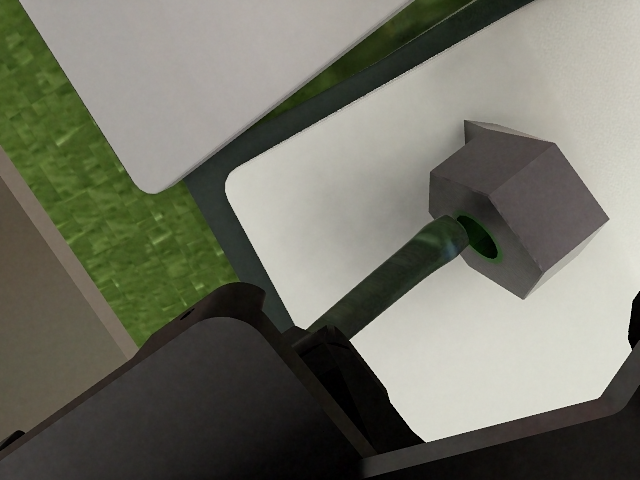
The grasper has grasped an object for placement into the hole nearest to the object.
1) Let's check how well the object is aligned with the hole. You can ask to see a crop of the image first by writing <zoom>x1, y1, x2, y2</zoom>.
<zoom>340, 160, 560, 380</zoom>
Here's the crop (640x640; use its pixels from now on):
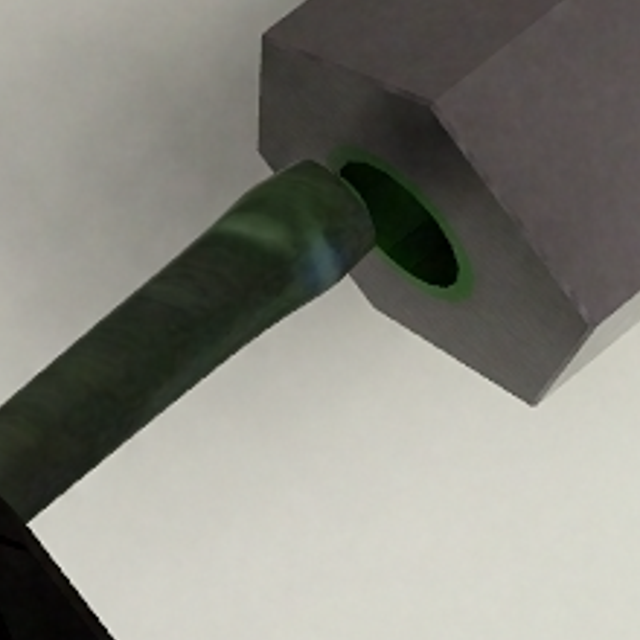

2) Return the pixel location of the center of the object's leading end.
[344, 194]

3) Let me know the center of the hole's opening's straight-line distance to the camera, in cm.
17.4 cm

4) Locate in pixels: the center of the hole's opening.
[396, 224]

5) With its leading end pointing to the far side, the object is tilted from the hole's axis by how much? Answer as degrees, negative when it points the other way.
0

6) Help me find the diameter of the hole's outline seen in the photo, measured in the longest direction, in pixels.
162 px

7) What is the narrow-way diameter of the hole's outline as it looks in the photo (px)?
61 px

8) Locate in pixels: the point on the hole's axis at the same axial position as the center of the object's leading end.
[375, 240]

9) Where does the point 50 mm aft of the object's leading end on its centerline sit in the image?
[56, 426]

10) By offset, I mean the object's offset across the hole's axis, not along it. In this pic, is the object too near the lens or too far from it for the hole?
Too near

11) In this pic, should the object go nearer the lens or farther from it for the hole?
Farther

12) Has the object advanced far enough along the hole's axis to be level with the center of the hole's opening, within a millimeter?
No

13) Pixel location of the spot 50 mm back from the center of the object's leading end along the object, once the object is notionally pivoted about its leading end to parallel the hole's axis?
[53, 423]

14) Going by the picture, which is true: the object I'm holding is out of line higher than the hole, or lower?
higher

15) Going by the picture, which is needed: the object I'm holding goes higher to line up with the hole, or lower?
lower

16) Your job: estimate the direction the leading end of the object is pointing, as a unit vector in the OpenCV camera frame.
[0.79, -0.61, 0.09]

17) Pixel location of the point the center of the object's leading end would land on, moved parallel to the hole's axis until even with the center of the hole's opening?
[365, 178]

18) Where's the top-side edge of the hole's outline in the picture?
[342, 164]
